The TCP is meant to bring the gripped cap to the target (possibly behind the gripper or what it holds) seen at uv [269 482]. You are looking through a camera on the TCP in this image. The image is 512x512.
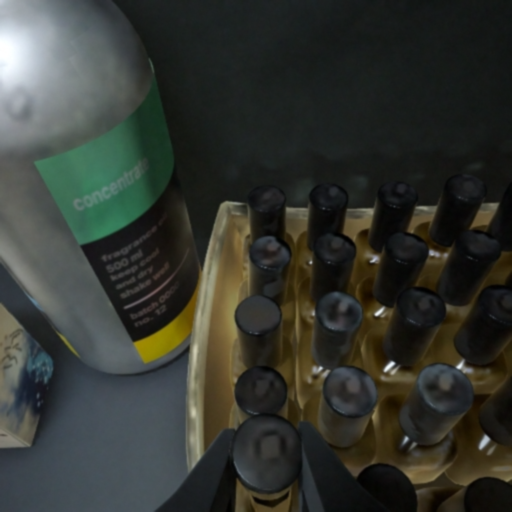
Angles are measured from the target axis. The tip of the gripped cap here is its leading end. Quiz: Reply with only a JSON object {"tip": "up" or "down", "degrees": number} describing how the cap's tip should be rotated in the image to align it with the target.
{"tip": "down", "degrees": 8}
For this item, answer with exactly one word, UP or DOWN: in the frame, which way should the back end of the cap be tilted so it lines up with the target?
UP
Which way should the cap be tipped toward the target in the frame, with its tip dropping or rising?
dropping
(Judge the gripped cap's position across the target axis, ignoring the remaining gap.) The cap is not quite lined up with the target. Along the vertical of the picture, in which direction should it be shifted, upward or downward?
Downward
